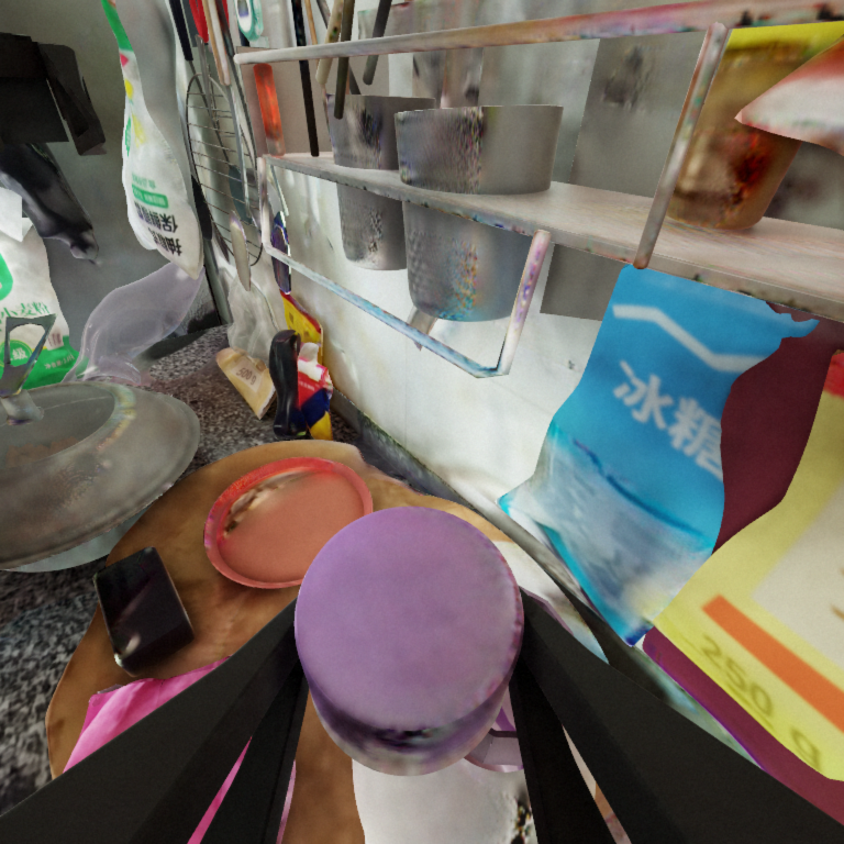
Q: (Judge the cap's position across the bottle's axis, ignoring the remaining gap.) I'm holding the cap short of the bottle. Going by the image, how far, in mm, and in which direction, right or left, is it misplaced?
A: 24.6 mm, left
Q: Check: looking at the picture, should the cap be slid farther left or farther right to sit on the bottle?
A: Farther right
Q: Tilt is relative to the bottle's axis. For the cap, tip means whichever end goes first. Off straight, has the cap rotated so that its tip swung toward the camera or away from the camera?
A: Away from the camera
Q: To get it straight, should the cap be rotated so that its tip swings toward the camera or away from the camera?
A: Toward the camera
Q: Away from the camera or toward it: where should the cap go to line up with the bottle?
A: Away from it
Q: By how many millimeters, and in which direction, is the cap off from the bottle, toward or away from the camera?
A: 14.0 mm toward the camera
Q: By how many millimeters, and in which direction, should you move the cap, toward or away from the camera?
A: 14.0 mm away from the camera
